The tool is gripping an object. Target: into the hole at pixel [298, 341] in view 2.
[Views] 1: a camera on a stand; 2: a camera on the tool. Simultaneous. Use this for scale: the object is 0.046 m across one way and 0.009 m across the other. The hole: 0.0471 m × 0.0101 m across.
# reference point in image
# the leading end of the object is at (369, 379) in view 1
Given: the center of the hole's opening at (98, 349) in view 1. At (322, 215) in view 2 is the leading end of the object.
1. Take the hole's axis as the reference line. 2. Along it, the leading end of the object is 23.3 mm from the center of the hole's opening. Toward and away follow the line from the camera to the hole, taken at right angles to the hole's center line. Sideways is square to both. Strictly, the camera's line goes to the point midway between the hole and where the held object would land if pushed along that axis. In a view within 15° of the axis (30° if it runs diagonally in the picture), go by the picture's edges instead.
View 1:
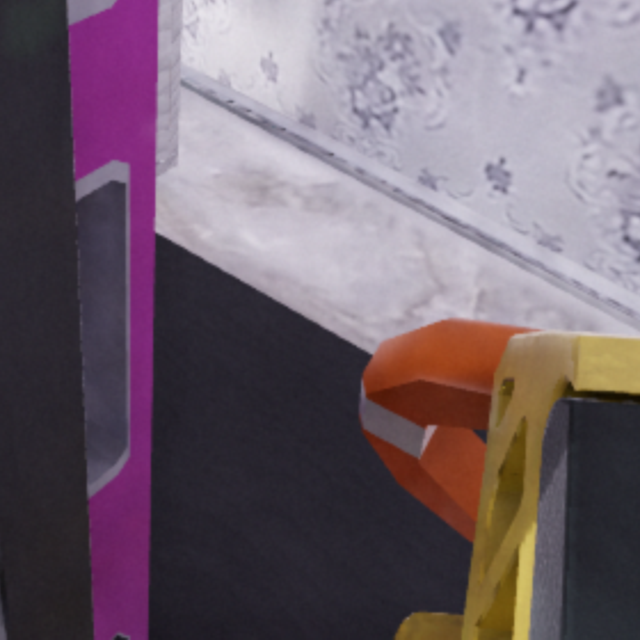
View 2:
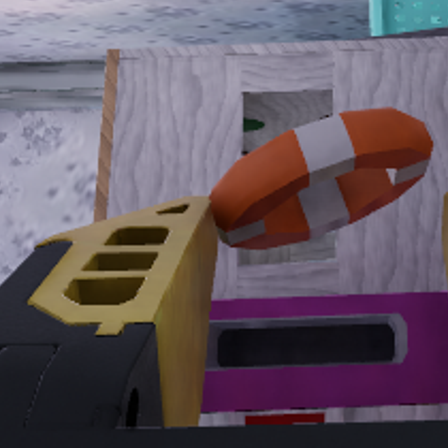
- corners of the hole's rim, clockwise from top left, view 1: (59, 210), (126, 171), (127, 454), (75, 498)
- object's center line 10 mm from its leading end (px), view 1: (446, 418)
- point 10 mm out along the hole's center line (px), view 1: (159, 392)
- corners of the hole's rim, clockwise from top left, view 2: (199, 322), (396, 315), (397, 361), (198, 368)
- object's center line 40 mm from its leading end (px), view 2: (323, 151)
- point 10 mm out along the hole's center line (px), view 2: (294, 339)
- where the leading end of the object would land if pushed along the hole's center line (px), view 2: (327, 231)
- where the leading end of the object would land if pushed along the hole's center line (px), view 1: (224, 296)
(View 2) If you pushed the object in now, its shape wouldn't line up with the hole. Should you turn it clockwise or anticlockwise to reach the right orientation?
Turn it clockwise.
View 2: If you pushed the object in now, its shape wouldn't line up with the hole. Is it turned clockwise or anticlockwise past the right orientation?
It's turned anticlockwise past it.
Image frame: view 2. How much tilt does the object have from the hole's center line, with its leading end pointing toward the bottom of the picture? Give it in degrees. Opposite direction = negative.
7
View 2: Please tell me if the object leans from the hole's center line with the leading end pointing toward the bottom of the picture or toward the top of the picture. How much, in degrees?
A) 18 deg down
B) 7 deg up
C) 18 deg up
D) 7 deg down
D
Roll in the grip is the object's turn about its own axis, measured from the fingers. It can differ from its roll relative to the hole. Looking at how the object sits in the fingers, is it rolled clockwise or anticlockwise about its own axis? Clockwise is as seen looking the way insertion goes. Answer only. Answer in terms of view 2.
anticlockwise
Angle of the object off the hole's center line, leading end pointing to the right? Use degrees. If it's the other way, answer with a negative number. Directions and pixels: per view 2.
-3
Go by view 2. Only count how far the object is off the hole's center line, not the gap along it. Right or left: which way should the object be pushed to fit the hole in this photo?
It should be pushed to the left.
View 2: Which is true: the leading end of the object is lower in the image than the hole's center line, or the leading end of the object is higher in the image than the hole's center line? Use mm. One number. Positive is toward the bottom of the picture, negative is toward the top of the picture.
-25.6
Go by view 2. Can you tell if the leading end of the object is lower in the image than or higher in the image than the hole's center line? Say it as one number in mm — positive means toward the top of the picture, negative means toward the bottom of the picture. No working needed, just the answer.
25.6
